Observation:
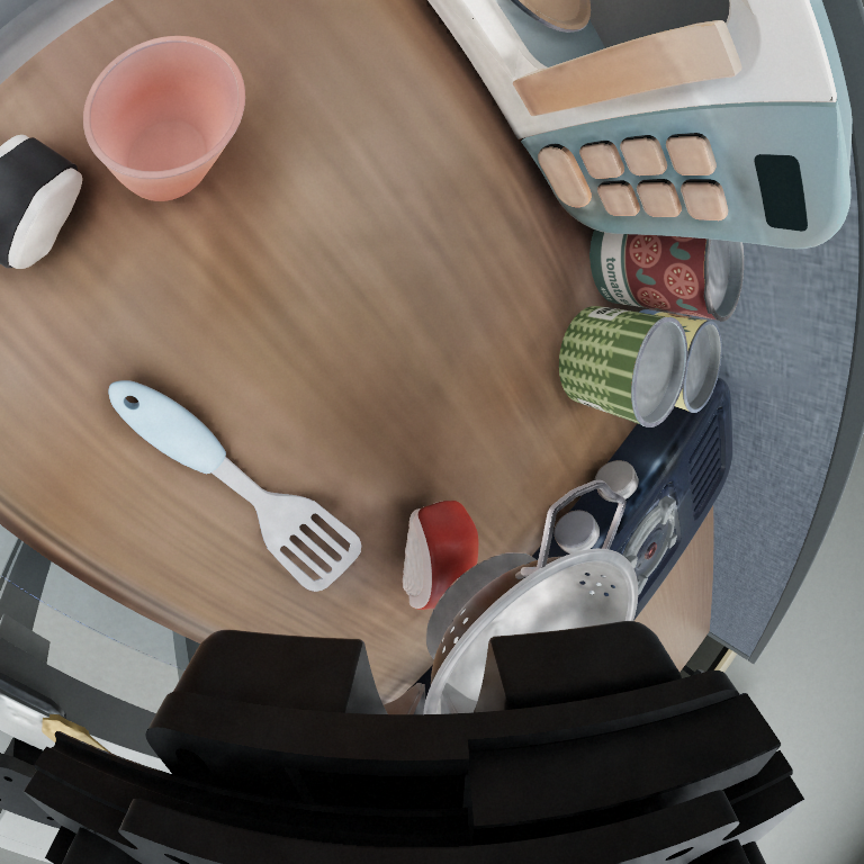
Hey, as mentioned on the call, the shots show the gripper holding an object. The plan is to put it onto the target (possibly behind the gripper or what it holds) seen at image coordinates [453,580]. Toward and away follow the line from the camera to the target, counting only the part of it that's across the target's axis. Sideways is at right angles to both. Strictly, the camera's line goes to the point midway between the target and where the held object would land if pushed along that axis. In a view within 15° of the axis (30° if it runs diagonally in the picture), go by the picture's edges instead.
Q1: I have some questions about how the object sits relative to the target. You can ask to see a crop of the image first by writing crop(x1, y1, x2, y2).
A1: crop(390, 520, 560, 690)
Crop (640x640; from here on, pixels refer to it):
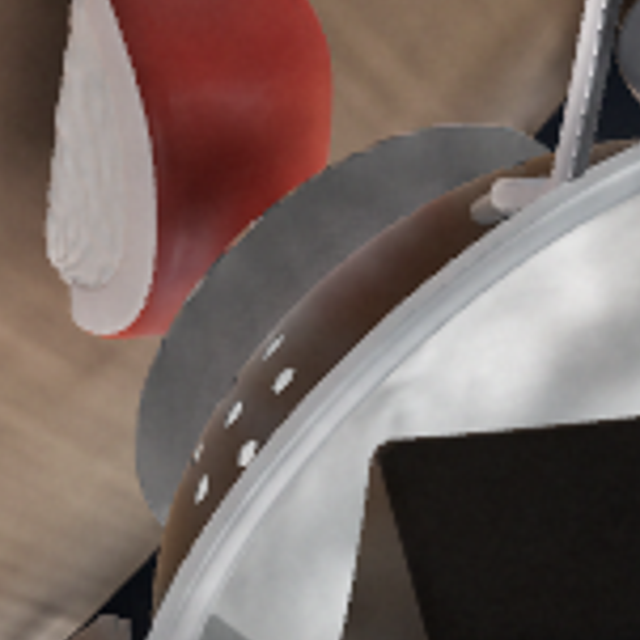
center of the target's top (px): [239, 227]
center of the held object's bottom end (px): [374, 355]
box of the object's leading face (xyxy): [131, 120, 583, 560]
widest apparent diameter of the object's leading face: 536 px
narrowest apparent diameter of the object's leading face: 331 px
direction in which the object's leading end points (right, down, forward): [-0.45, -0.24, 0.86]
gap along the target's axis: 29.0 mm
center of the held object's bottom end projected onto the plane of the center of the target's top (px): [230, 217]
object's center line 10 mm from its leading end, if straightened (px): [430, 408]
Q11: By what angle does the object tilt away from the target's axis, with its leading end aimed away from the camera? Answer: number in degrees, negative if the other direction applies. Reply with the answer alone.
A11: 7
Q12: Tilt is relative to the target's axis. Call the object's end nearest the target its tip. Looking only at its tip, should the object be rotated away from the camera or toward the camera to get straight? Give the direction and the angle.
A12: Toward the camera, 7°
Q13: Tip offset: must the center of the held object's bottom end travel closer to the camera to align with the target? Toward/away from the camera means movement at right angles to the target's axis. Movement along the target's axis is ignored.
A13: no
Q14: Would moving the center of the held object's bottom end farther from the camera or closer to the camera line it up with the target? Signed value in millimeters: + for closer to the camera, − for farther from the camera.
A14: -2.8
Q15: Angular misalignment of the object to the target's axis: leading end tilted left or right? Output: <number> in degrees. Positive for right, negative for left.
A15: 1
